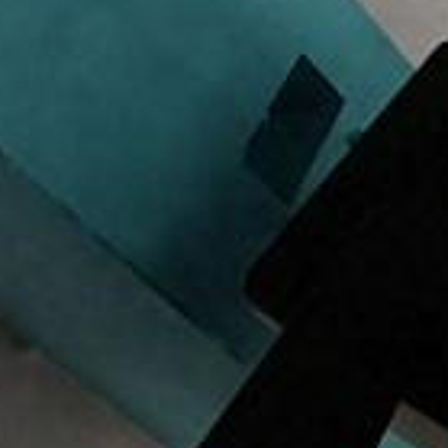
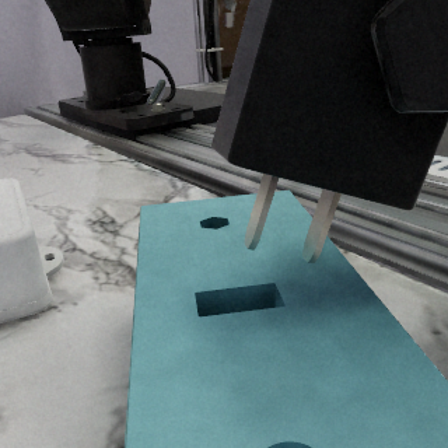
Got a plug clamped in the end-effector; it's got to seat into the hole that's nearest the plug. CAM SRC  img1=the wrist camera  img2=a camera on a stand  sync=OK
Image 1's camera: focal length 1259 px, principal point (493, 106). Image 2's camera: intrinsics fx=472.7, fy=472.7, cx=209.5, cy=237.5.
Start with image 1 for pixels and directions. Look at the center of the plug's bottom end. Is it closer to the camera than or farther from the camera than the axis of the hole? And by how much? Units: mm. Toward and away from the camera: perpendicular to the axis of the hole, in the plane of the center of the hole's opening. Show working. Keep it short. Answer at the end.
Image 1: leading end at (320, 186), hole at (295, 128)
Image 2: leading end at (278, 254), hole at (238, 299)
Let g be the gap along the axis, d the offset away from image 1's camera, and s the offset downward in image 1
s ≈ 7.3 mm
In image 1 it looks 1.7 mm out along the axis: 0.68 g + 0.73 d - 0.03 s = 1.7
In image 2 it looks 8.5 mm across the axis (right is positive): -0.8 d + 0.6 s = 8.5
Solving: g = 8.4 mm, d = -5.1 mm
Final answer: closer, 5.1 mm

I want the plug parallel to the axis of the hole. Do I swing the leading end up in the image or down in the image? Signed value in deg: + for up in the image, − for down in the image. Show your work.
Leading end at (320, 186)
10 mm back along its center line: (372, 210)
If it were straight, that would be at (383, 178)
The difference has a component of 29.8 px down in the image
At about 9.16 px/mm, that's 29.8 / 9.16 = 3.3 mm
Its tail end leans asin(3.3 / 10) = 19° that way, so its leading end points up in the image
Final answer: -19

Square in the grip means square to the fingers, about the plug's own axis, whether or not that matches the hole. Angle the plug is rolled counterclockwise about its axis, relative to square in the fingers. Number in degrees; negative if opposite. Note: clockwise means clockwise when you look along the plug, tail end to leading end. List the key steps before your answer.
Across its leading end, its midline runs from (280, 234) to (359, 140)
Square in the fingers, that would run from (279, 233) to (359, 141)
So it's rolled about 1° counterclockwise
Final answer: +1

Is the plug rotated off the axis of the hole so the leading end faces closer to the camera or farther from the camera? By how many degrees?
farther, 10°
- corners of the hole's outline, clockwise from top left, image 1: (301, 51), (346, 100), (288, 207), (239, 158)
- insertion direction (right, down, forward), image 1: [-0.78, 0.13, 0.62]
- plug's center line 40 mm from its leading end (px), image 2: (346, 47)
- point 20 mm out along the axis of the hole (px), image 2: (233, 207)
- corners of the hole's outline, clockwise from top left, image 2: (194, 292), (274, 282), (285, 306), (198, 317)
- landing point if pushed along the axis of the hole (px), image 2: (279, 290)
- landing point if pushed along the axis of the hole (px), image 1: (271, 192)
